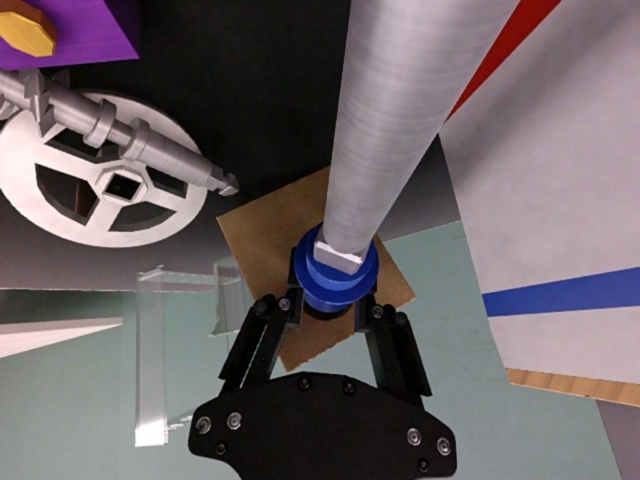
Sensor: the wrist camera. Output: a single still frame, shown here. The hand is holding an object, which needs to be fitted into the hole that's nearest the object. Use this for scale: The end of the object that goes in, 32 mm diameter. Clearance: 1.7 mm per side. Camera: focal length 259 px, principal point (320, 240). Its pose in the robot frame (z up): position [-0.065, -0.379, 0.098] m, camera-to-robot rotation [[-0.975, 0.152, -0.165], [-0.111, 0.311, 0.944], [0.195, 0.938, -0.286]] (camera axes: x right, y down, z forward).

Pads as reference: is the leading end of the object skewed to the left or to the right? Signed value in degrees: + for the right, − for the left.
0

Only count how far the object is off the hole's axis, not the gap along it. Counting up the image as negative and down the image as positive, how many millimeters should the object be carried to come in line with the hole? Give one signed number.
+2.6 mm

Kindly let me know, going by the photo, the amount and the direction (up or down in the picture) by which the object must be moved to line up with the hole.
Down, 2.6 mm

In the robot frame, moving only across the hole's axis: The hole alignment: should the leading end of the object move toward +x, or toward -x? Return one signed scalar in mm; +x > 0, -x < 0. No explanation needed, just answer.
1.6

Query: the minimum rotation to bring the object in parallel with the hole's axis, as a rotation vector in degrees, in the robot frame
[-3, 0, 2]

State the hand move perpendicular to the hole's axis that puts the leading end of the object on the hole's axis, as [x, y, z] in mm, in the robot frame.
[1.6, 0.1, 2.3]

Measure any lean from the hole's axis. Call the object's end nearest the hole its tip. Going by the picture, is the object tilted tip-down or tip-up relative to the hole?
tip-down

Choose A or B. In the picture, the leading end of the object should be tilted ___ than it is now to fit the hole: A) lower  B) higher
B

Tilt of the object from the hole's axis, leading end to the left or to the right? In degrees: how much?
left, 1°

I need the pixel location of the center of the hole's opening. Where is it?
(326, 289)

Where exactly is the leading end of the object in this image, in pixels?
(328, 282)

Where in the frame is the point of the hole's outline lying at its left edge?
(295, 289)

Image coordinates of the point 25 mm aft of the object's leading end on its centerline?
(332, 272)

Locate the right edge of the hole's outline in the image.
(356, 289)

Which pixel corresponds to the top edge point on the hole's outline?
(325, 259)

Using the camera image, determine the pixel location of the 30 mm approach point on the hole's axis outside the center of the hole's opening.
(328, 281)

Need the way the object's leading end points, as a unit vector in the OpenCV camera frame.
[-0.04, 0.35, 0.93]

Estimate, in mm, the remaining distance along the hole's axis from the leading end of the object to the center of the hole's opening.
Can't tell exactly from nearly end-on: about 1 to 18 mm. A look from the side would settle it.

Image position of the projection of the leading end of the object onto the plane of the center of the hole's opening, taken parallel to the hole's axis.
(327, 284)

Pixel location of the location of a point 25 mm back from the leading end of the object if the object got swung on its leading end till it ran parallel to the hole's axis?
(331, 275)

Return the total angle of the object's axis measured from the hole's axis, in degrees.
4°
